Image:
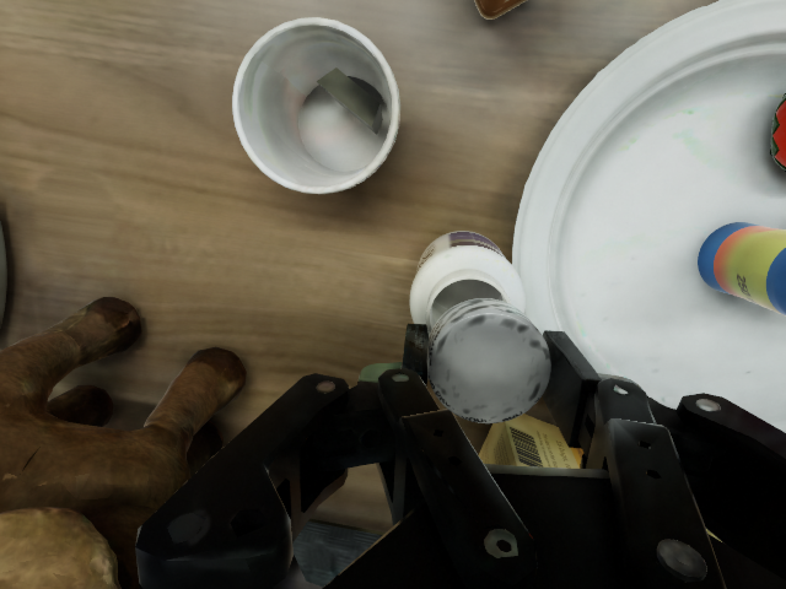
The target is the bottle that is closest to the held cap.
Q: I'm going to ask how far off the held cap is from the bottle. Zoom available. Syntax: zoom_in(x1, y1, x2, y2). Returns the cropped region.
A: zoom_in(380, 240, 590, 450)
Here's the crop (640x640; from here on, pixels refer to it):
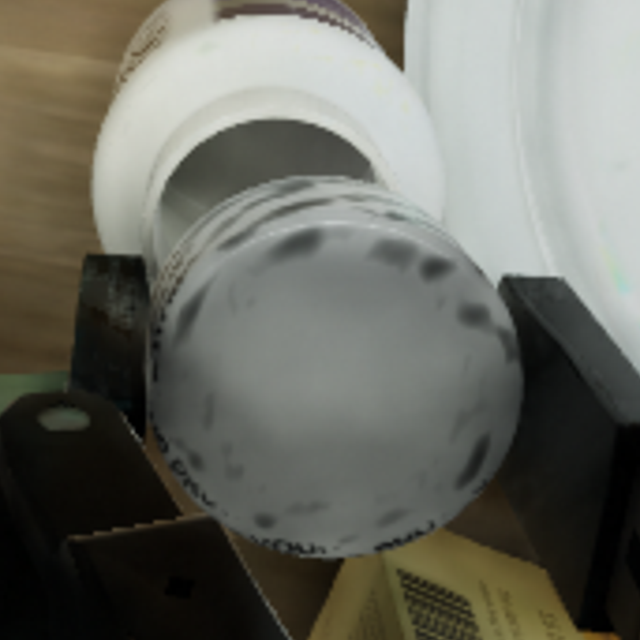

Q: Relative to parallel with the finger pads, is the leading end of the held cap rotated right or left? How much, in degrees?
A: right, 1°

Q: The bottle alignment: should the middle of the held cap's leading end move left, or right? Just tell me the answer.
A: left

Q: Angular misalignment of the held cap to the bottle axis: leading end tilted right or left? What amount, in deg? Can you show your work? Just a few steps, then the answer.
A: Leading end at [313, 334]
10 mm back along its center line: [325, 366]
If it were straight, that would be at [320, 366]
The difference has a component of 5.3 px right
At about 9.37 px/mm, that's 5.3 / 9.37 = 0.6 mm
Its rear end leans asin(0.6 / 10) = 3° that way, so its leading end points left
Answer: left, 3°

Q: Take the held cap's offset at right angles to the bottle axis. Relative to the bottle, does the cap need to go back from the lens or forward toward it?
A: Forward toward the lens, 10.7 mm.

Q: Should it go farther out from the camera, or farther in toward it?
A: Farther in toward the camera, 10.7 mm.

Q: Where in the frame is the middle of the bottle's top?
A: [274, 237]

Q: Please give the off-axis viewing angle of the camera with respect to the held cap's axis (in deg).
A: 21°

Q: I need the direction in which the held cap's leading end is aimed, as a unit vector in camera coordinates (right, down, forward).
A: [0.05, -0.23, 0.97]

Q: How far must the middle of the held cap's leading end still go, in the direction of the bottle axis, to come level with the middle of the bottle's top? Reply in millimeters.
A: 5.4 mm

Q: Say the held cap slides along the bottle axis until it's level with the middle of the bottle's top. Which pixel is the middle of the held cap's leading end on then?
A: [309, 319]
